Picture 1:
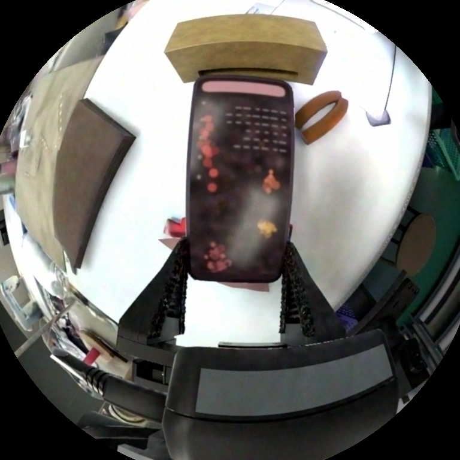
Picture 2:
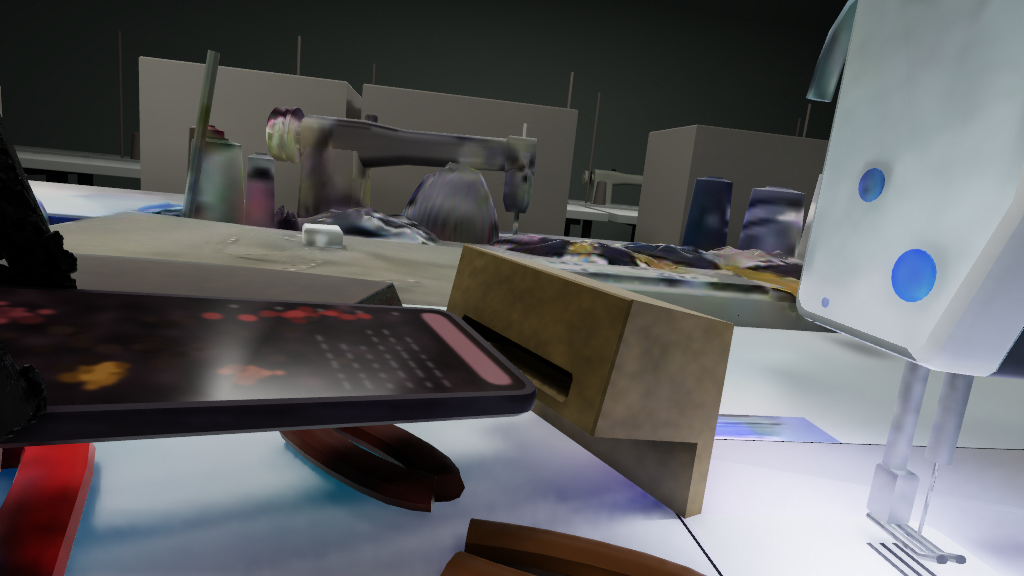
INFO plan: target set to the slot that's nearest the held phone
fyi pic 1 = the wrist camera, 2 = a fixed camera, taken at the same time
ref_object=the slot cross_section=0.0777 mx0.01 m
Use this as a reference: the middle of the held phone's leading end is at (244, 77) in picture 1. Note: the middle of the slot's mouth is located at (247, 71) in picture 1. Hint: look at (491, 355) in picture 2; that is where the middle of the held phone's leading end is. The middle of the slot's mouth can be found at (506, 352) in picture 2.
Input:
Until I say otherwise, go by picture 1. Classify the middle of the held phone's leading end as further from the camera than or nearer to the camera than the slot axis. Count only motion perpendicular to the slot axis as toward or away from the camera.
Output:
further

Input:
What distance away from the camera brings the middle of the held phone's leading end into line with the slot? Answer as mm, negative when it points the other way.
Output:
-3

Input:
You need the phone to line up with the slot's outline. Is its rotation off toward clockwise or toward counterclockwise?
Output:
It's off toward clockwise.

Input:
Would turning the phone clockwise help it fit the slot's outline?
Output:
No.

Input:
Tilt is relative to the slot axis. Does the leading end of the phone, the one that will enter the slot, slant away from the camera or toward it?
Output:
toward
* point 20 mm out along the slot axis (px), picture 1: (247, 89)
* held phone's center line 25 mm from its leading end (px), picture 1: (243, 102)
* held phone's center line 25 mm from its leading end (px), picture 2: (429, 354)
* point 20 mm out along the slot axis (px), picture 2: (460, 345)
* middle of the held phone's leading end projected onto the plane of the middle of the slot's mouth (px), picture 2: (501, 356)
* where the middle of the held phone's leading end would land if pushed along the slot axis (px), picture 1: (244, 73)
